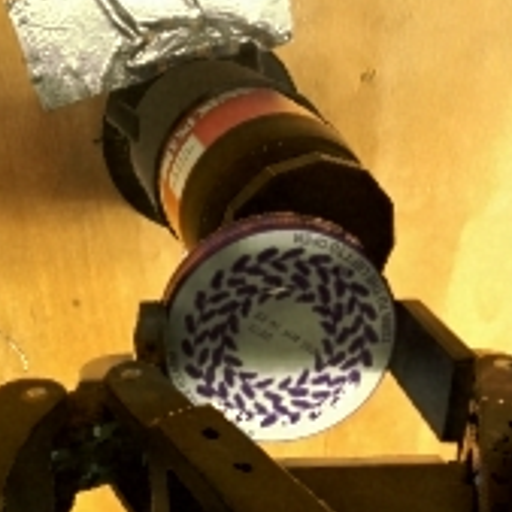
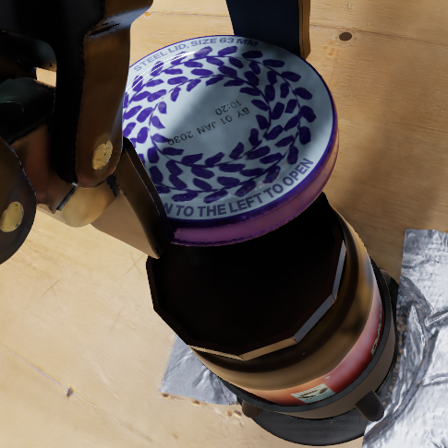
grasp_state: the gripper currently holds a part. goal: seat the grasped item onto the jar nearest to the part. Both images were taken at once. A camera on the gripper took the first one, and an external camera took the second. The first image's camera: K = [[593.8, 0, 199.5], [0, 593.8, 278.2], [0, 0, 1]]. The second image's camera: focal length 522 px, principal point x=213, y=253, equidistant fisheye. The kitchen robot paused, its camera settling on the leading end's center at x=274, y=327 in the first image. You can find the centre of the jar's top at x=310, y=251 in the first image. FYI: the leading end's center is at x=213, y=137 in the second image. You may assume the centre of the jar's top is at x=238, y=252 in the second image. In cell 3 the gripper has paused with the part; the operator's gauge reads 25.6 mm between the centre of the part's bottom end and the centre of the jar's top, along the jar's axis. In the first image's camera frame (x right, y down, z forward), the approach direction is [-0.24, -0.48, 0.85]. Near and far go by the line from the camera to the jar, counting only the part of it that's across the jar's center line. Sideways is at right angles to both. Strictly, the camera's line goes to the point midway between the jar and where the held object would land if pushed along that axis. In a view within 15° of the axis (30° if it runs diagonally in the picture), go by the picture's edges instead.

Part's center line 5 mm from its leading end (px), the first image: x=277, y=335
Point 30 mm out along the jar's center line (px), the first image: x=353, y=298
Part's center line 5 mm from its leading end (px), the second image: x=210, y=125
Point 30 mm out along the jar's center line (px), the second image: x=198, y=205
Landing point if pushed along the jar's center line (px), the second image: x=243, y=183
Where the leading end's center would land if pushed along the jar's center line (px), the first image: x=246, y=284
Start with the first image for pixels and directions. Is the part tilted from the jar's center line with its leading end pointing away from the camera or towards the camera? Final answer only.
Away
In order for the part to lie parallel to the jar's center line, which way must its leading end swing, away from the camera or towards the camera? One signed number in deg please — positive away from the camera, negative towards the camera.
-13.5
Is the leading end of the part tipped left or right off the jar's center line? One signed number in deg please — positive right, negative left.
2.0
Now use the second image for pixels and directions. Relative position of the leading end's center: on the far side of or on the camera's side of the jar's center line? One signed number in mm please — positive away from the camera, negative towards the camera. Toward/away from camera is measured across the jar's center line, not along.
18.7
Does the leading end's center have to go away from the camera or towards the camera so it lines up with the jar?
Towards
